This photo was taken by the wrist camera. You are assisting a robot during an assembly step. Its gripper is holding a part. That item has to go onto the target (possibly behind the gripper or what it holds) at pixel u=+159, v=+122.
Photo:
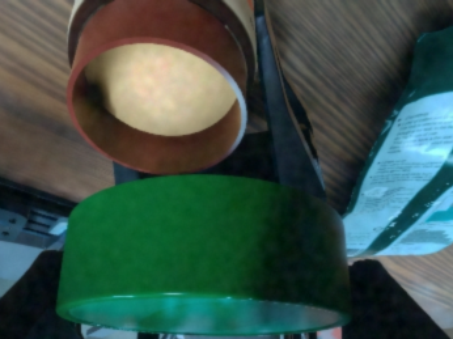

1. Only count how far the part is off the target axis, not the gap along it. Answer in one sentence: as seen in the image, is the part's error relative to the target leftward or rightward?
Its error is rightward.
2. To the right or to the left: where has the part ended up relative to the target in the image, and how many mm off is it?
To the right, 15.9 mm
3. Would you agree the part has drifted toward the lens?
Yes
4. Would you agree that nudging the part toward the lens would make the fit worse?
Yes
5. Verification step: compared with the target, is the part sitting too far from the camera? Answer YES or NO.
NO
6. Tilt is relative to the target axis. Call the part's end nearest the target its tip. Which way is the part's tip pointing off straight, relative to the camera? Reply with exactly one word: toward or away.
toward
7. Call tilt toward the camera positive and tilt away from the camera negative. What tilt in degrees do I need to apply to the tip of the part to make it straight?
-4°
